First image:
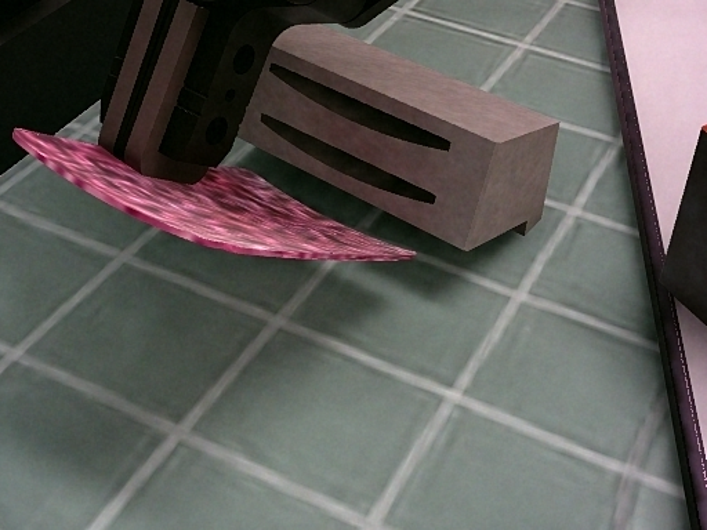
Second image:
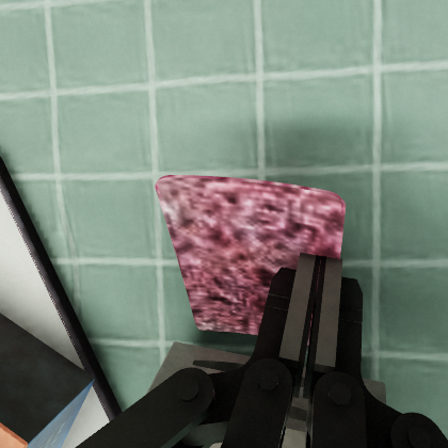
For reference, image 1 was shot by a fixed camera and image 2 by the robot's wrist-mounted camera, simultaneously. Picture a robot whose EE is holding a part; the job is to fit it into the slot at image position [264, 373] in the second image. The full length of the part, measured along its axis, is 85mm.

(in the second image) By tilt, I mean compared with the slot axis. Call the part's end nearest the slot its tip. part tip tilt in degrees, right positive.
5
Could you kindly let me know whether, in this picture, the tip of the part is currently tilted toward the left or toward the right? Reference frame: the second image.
The tip is tilted toward the right.
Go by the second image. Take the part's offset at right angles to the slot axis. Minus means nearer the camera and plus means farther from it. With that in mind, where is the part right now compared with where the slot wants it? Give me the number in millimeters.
+13 mm
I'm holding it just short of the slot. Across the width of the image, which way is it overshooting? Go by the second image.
To the left.
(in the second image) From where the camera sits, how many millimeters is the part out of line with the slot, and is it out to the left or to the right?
2 mm, to the left
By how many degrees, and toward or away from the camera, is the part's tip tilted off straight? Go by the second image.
18 degrees, away from the camera.
